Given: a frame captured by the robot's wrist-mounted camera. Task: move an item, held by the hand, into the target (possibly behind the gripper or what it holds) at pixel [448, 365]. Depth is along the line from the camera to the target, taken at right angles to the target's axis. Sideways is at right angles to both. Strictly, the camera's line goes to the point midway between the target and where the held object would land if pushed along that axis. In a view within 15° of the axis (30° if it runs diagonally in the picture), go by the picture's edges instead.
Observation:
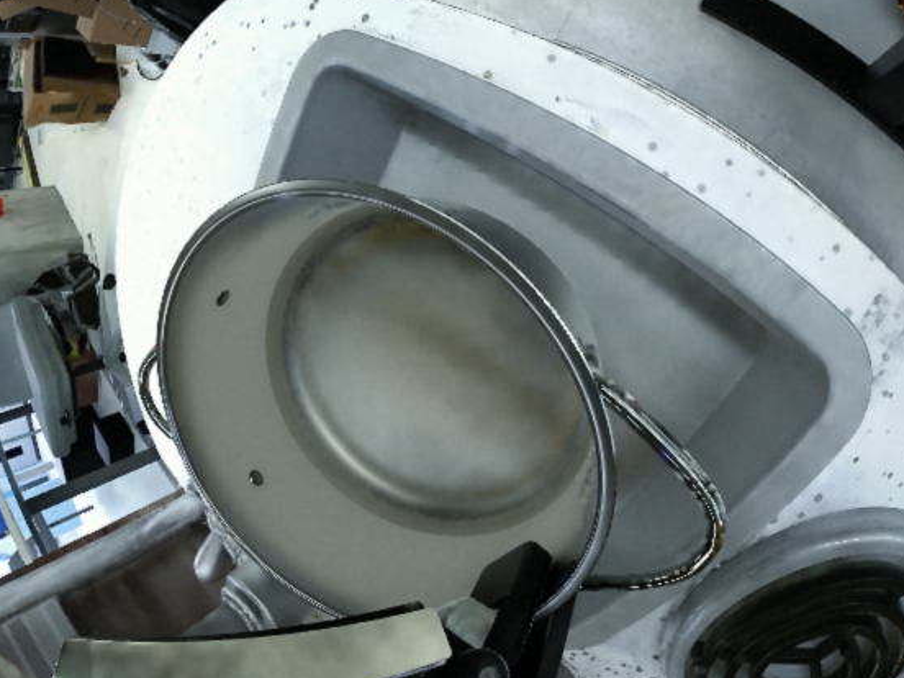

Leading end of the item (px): (427, 372)
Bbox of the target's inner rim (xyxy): [229, 54, 848, 638]
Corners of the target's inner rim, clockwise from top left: (320, 54), (848, 384), (556, 638), (229, 344)
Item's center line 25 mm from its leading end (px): (394, 403)
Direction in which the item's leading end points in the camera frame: [0.41, -0.26, 0.87]
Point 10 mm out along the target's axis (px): (434, 373)
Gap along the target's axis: 12.3 mm
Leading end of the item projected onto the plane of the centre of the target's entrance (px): (444, 362)
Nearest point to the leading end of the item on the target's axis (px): (431, 376)

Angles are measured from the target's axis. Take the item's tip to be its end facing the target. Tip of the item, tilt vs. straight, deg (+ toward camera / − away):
-5°

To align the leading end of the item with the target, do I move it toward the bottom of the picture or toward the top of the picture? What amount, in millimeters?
1.6 mm down

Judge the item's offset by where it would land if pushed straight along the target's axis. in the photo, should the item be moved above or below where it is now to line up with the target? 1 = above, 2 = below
2

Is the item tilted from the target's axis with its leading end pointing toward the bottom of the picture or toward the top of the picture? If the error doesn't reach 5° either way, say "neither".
Up

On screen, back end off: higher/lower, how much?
Lower, 7°
